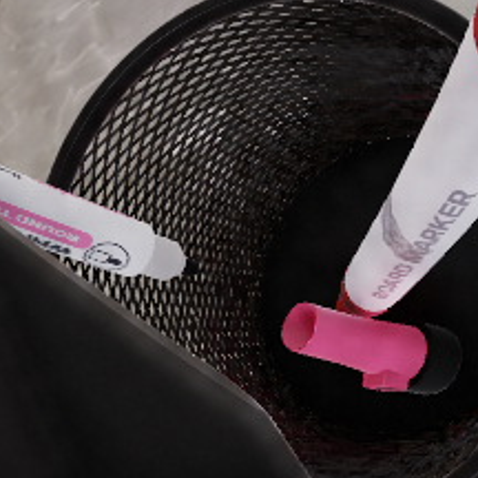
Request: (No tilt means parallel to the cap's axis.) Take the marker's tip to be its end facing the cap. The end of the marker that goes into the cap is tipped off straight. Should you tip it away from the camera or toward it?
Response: toward
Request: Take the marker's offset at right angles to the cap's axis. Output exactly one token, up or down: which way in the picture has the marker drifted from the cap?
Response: up
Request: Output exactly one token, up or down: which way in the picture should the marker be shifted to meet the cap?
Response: down
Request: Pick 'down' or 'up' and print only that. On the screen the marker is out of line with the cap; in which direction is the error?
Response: up
